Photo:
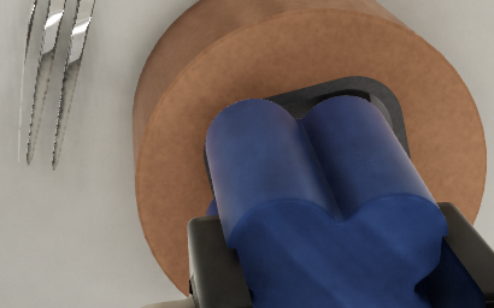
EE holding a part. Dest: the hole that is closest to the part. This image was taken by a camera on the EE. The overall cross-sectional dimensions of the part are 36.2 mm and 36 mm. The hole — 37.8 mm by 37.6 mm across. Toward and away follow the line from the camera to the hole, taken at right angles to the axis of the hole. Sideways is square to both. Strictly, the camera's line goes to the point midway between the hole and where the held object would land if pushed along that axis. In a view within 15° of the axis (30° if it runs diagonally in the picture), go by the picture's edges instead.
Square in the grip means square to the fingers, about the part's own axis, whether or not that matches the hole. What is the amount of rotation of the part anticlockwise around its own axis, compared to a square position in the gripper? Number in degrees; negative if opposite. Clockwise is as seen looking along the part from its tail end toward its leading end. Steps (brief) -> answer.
Across its leading end, its midline runs from (204, 181) to (382, 175)
Square in the fingers, that would run from (204, 183) to (382, 172)
So it's rolled about 2° clockwise
Answer: -2
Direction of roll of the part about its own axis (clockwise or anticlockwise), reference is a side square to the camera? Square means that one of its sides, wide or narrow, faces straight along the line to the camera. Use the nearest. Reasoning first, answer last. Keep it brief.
Across its leading end, its midline runs from (204, 181) to (382, 175)
Square to the camera, that would run from (209, 208) to (379, 147)
So it's rolled about 20° clockwise
Answer: Clockwise
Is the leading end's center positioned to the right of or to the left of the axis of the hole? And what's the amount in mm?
3.1 mm left
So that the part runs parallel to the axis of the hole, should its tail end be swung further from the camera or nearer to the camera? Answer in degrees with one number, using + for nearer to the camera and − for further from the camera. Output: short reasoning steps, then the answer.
If it were straight, the part would be seen about 25° from end-on
It's seen about 31° from end-on
Its tail end leans 31 - 25 = 6° further from the camera, so its leading end points nearer to the camera
Answer: 6
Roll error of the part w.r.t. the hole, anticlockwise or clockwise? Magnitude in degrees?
14° clockwise
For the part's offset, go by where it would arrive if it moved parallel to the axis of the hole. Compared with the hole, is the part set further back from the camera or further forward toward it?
Further forward
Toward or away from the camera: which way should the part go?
Away from the camera
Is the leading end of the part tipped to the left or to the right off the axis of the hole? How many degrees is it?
3° right
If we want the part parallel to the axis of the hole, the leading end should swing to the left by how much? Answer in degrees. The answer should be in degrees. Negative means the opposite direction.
3
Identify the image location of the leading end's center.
(294, 178)
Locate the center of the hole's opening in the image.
(313, 183)
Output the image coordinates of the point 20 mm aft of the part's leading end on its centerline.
(313, 231)
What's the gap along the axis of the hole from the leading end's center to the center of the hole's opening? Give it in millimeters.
10.6 mm
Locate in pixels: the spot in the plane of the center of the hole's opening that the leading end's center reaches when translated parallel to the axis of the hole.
(285, 159)
